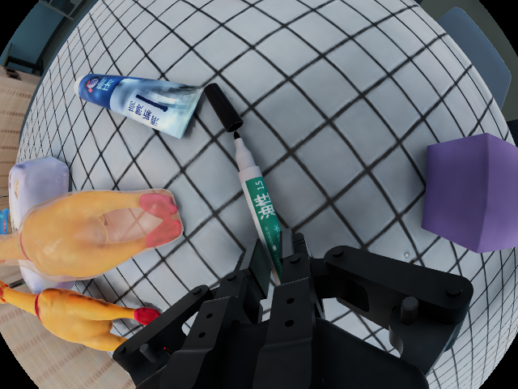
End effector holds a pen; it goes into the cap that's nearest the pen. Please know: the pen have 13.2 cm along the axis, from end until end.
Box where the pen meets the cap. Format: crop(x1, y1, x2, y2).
crop(190, 80, 290, 180)
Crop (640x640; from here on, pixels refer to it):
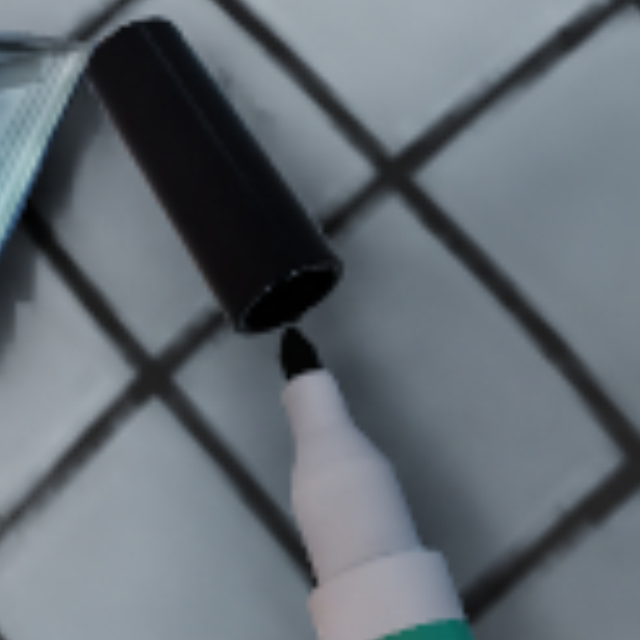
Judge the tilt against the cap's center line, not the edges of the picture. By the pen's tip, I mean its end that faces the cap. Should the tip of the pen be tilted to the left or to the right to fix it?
The tip should be tilted to the left.
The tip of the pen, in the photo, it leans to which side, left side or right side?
right
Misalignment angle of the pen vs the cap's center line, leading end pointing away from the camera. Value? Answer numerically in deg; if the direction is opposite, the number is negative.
9
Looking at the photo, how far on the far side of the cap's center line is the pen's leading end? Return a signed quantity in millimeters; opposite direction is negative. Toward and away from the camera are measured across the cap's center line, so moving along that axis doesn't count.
-2.1
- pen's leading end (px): [289, 331]
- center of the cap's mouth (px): [290, 299]
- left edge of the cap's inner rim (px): [246, 327]
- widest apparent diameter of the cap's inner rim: 102 px
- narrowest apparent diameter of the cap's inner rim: 35 px
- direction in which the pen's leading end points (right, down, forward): [-0.33, -0.93, 0.16]
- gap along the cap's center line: 4.0 mm
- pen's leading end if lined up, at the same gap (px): [307, 326]
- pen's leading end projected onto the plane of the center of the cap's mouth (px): [271, 303]
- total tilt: 15°
